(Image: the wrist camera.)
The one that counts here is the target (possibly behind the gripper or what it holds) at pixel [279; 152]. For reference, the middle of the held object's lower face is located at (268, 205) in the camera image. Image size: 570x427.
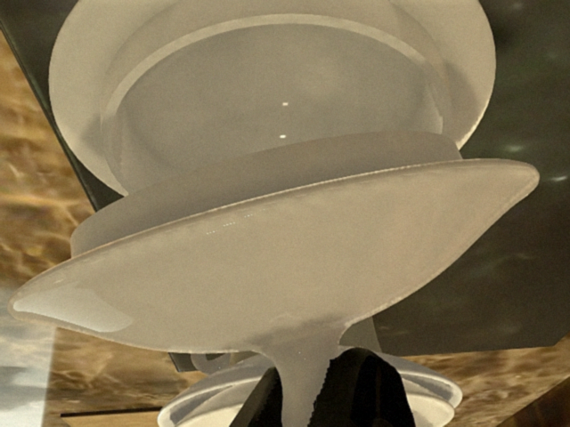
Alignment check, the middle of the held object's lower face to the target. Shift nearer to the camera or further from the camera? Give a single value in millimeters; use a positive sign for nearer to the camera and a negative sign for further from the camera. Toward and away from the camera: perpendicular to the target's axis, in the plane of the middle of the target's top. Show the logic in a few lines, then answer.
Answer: Leading end at (268, 205), target at (279, 152)
Gap along the axis ≈ 16.3 mm
Pushed straight on, it lands at (264, 141)
Its miss has a component of 11.8 px nearer to the camera
Scale that way ≈ 2.88 px/mm
Offset = 11.8 / 2.88 = 4.1 mm
=> -4.1
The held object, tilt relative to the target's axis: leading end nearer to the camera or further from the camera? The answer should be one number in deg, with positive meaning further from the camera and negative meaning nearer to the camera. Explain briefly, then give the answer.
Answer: If it were straight, the held object would be seen about 57° from end-on
It's seen about 78° from end-on
Its back end leans 78 - 57 = 21° further from the camera, so its leading end points nearer to the camera
=> -21
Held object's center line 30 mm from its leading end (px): (305, 355)
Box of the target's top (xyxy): [104, 13, 452, 236]
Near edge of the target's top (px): (270, 11)
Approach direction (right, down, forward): [-0.07, -0.85, 0.53]
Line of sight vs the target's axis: 52°
